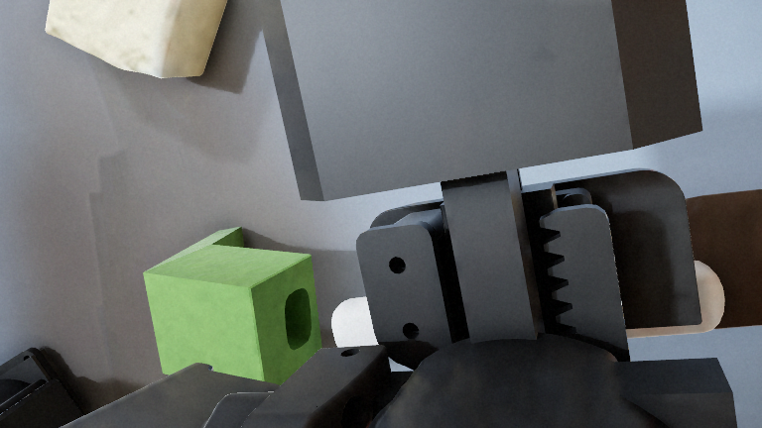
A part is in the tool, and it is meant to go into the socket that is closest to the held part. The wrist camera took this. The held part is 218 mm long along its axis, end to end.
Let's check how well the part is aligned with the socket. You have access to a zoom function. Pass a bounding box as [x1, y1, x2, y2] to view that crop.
[250, 260, 390, 400]
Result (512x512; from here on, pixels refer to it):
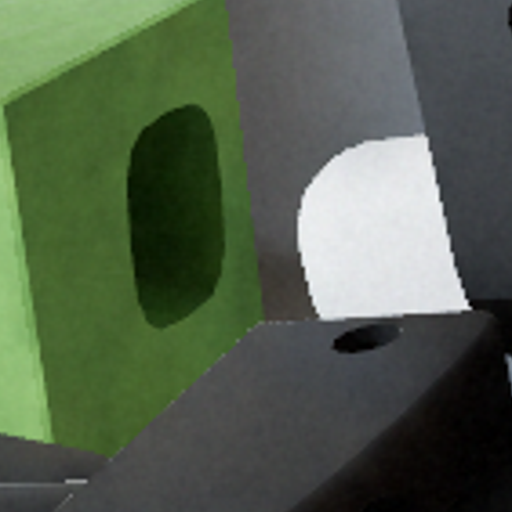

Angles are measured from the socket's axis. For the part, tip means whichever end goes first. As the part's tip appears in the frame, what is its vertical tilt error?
Tip tilted down

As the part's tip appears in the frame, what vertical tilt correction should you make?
Tip tilted up

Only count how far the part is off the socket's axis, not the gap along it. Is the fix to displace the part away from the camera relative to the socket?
No

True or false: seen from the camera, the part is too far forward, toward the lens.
False

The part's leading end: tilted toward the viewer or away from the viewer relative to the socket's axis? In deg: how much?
6° toward

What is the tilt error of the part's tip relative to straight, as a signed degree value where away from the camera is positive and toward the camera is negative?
-6°
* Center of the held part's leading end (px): (311,258)
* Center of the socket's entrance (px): (177,215)
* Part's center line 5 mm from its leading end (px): (359,253)
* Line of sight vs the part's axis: 65°
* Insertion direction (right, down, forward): [-0.87, -0.05, 0.48]
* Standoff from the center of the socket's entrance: 11.1 mm
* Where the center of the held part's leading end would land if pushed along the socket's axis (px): (214,241)
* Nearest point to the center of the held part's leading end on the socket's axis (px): (275,232)
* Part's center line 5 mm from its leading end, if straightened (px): (356,265)
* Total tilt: 15°
